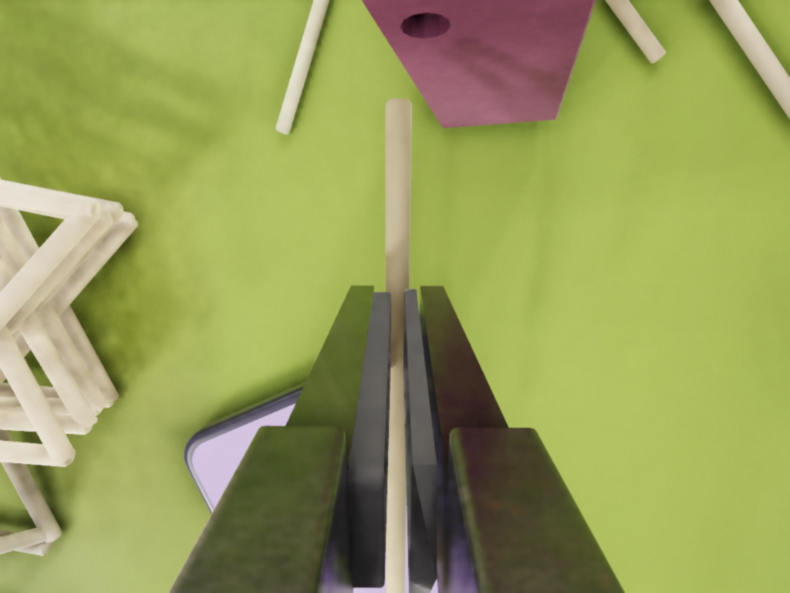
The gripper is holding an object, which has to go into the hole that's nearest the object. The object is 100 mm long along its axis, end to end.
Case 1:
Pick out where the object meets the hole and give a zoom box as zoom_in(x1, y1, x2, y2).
zoom_in(200, 0, 600, 400)
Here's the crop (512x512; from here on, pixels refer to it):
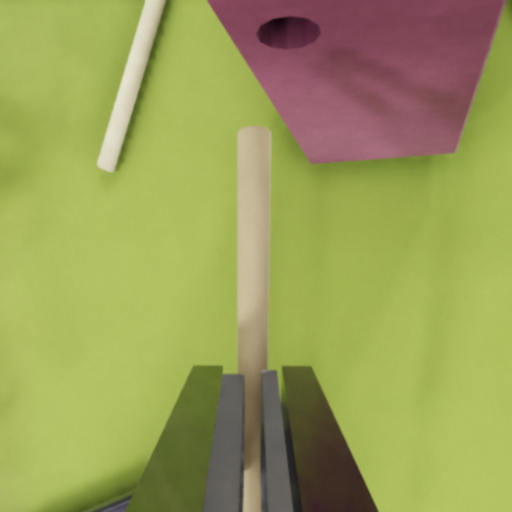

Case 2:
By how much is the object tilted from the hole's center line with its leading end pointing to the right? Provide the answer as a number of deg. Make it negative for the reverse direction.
+1

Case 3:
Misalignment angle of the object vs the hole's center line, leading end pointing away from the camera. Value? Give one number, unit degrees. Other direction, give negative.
-7

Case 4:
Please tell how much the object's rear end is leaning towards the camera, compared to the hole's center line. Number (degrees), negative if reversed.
-7

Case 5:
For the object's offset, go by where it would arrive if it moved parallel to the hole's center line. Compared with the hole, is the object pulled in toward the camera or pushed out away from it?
Pulled in

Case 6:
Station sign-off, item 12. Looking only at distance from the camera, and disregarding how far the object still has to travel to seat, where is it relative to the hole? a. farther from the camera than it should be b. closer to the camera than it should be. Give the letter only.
b
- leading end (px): (254,128)
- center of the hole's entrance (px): (288,33)
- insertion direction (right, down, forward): [0.00, -0.99, -0.13]
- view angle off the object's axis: 80°
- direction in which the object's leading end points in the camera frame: [0.01, -0.97, -0.25]
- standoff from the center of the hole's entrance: 11.9 mm
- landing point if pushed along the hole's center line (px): (254,25)
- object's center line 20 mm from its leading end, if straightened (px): (254,291)
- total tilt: 7°
